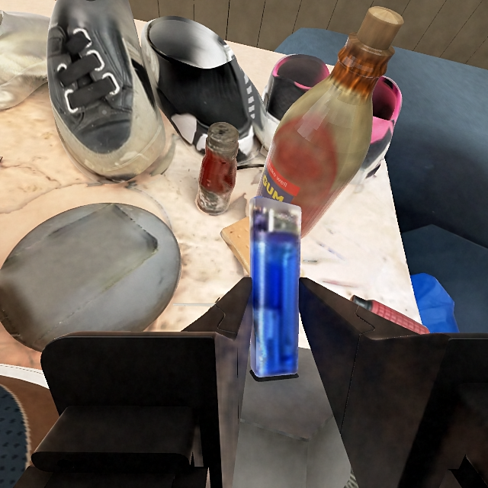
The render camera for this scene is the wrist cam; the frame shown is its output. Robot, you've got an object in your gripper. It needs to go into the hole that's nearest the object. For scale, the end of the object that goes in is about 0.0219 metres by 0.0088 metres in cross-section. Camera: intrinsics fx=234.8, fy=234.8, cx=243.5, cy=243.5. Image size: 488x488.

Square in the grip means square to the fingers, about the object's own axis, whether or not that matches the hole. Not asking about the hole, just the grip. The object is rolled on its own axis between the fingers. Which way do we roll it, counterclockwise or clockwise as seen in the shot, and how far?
Clockwise, 9°
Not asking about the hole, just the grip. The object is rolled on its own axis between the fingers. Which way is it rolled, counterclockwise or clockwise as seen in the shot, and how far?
Counterclockwise, 9°
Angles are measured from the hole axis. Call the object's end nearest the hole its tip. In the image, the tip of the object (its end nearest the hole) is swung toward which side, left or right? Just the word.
right
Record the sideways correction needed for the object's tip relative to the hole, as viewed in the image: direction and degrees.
Left, 2°
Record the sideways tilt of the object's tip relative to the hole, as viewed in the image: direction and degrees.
Right, 2°
